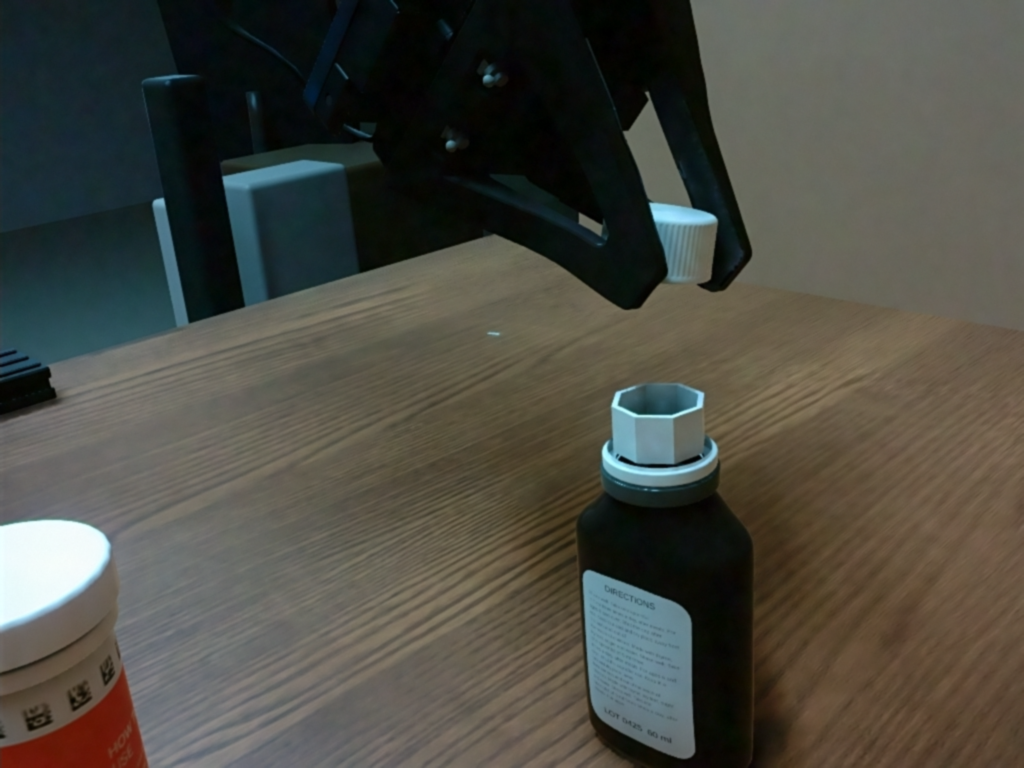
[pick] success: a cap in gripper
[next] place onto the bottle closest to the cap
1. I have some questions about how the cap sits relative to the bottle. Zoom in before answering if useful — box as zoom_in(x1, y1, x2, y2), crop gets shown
zoom_in(500, 130, 850, 480)
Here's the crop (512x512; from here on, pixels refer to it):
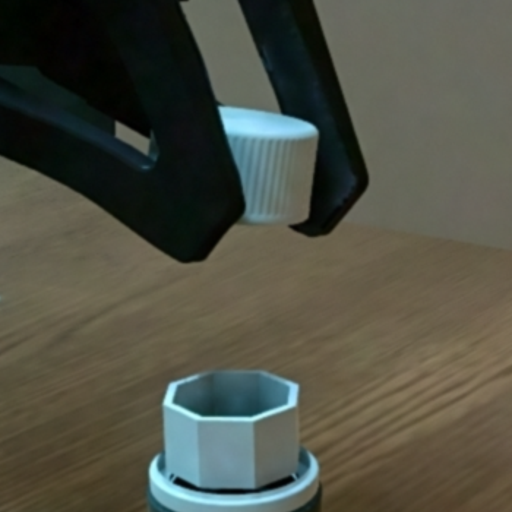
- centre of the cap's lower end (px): [224, 207]
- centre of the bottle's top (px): [231, 394]
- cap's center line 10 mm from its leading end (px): [231, 151]
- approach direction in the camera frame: [0.08, 0.93, 0.36]
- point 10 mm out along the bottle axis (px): [229, 340]
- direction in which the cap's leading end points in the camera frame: [-0.09, 0.95, 0.30]
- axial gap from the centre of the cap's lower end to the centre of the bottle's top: 28.7 mm
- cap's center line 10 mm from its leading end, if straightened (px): [222, 152]
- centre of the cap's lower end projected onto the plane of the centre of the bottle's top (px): [228, 357]
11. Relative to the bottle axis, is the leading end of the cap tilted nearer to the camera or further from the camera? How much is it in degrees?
nearer, 4.6 degrees
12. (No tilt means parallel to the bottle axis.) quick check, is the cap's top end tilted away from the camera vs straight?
yes
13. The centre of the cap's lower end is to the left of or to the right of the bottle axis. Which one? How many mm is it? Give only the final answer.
left, 0.2 mm
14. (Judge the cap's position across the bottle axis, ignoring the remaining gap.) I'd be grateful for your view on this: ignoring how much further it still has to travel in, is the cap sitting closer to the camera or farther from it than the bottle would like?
farther
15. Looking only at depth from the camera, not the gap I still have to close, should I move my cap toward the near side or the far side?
Toward the near side.
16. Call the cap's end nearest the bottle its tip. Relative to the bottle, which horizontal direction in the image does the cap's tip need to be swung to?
Right
